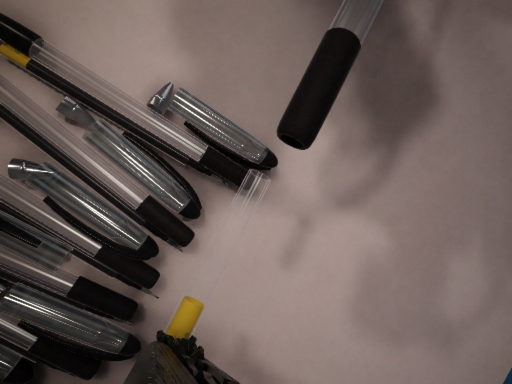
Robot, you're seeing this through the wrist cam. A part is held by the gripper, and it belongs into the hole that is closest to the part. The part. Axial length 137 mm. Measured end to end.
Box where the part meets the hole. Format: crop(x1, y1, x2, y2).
crop(140, 110, 350, 320)
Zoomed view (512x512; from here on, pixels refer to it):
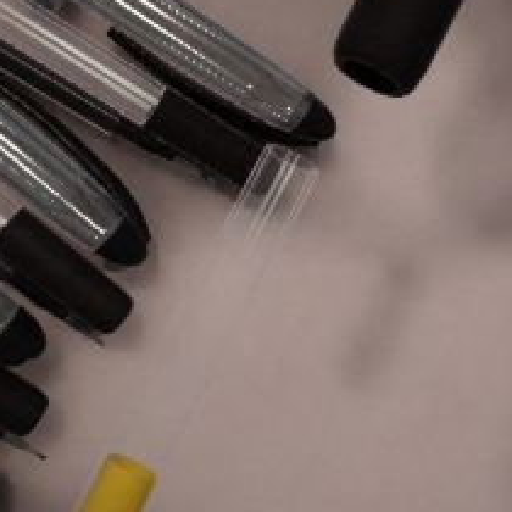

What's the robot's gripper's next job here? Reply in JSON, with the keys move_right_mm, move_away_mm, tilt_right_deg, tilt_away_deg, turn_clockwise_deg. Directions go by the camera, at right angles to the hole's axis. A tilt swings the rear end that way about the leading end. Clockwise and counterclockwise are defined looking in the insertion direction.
{"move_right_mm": 3.0, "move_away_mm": 1.7, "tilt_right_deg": 0, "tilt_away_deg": 8, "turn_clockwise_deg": 0}

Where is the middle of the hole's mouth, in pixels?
(370, 76)

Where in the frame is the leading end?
(292, 158)

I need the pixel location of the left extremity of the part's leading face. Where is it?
(265, 145)

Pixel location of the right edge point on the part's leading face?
(318, 172)

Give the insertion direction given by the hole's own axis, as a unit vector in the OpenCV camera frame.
[0.46, -0.89, 0.05]

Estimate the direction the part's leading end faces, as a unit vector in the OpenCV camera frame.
[0.45, -0.88, 0.18]

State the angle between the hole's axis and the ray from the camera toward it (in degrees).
76°

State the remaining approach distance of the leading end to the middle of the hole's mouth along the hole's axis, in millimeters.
10.9 mm

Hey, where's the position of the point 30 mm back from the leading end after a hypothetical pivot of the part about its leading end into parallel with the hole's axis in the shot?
(144, 444)

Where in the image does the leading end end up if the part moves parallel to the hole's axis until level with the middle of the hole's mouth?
(344, 57)

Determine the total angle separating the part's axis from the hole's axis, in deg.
8°
